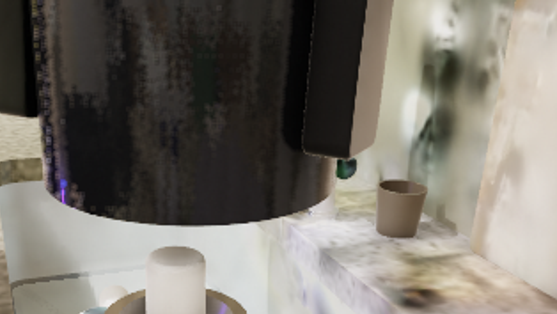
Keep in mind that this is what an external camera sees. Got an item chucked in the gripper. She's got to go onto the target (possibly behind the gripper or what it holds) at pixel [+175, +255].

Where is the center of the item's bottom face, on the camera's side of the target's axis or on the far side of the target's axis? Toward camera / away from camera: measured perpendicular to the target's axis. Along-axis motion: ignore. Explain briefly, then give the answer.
Bottom at (191, 175), target at (175, 255)
Gap along the axis ≈ 17.1 mm
Pushed straight on, it lands at (191, 261)
Its miss has a component of 5.9 px towards the camera
Scale that way ≈ 2.07 px/mm
Offset = 5.9 / 2.07 = 2.9 mm
Final answer: camera's side

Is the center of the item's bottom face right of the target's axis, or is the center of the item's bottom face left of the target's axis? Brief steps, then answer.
Bottom at (191, 175), target at (175, 255)
Gap along the axis ≈ 17.1 mm
Pushed straight on, it lands at (191, 261)
Its miss has a component of 16.1 px right
Scale that way ≈ 5.13 px/mm
Offset = 16.1 / 5.13 = 3.1 mm
Final answer: right

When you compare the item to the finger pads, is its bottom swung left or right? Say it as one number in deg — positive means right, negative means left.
1

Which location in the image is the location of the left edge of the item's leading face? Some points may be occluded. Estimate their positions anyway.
(46, 175)

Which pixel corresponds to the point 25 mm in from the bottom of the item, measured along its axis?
(191, 31)

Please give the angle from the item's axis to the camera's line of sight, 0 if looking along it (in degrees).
73°

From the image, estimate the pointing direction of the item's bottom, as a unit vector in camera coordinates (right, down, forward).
[-0.03, 0.92, 0.40]
